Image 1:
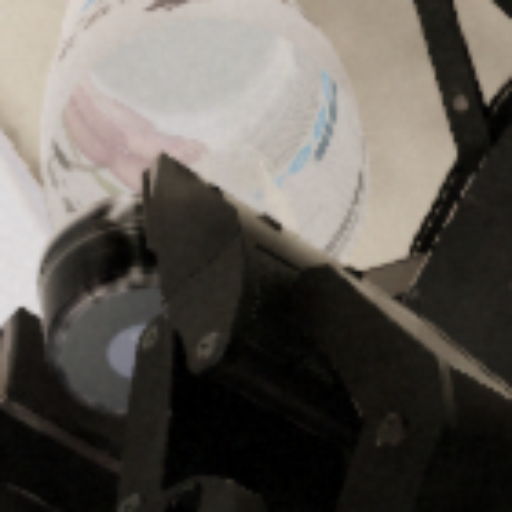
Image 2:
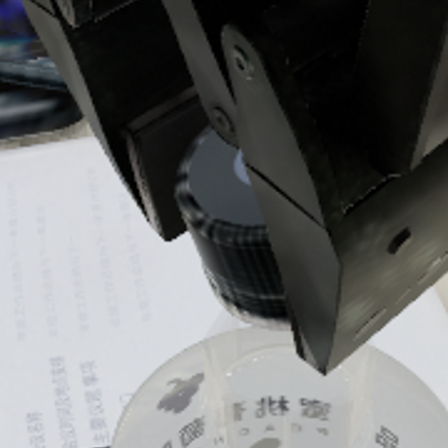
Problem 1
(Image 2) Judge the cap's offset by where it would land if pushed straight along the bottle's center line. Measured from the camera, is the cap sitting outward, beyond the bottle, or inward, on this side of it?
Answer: Outward
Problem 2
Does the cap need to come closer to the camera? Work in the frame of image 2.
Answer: Yes.
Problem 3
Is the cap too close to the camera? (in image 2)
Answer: No.
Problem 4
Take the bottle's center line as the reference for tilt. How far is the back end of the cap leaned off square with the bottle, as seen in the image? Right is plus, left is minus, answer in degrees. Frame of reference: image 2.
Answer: -15°
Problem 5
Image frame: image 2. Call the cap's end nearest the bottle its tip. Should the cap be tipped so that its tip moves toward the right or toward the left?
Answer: Its tip should move toward the left.
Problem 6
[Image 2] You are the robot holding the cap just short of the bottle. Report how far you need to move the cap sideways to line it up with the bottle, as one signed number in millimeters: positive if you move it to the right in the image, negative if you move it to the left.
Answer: -2.3 mm
